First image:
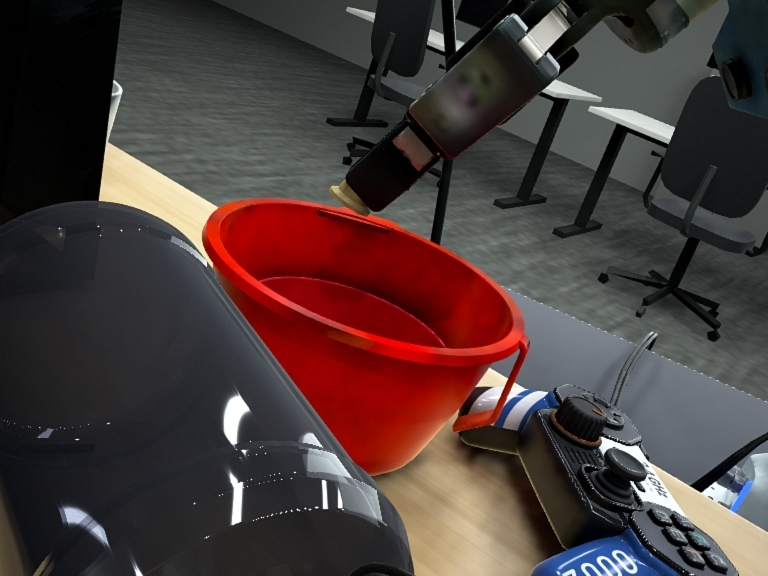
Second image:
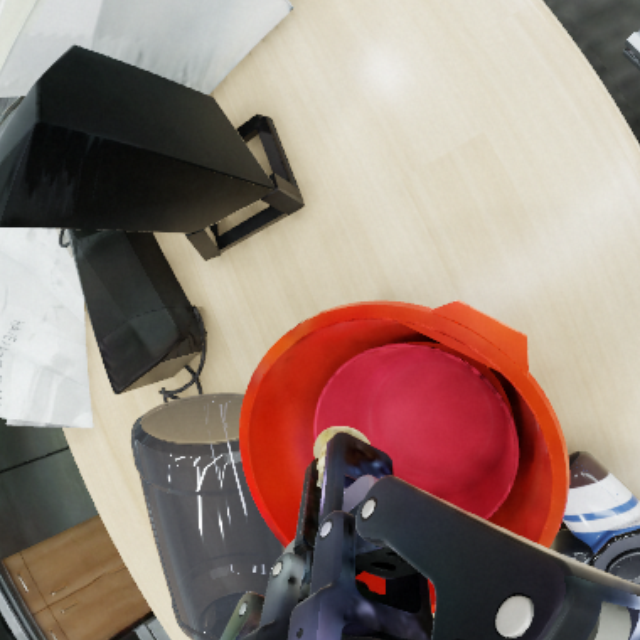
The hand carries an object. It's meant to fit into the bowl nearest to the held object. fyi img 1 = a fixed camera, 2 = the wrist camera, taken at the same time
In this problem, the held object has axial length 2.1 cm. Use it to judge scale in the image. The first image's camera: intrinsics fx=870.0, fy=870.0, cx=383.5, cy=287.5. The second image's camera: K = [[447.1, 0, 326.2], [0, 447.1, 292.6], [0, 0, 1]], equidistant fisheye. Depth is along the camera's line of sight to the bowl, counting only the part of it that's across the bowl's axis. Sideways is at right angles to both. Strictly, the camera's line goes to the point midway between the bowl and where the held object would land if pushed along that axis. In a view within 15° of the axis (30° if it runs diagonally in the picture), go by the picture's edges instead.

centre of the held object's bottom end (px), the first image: (348, 202)
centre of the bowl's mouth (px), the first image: (369, 267)
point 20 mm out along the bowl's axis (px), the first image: (384, 226)
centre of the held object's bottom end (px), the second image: (343, 451)
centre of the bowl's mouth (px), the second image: (381, 483)
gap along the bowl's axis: 20 mm
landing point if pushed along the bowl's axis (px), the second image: (367, 430)
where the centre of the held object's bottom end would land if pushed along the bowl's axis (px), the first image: (335, 243)
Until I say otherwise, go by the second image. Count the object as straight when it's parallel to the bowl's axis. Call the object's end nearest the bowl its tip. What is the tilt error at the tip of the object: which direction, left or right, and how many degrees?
Left, 15°
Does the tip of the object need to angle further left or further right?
Further right
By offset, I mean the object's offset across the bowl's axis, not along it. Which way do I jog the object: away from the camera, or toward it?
away
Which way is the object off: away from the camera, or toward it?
toward
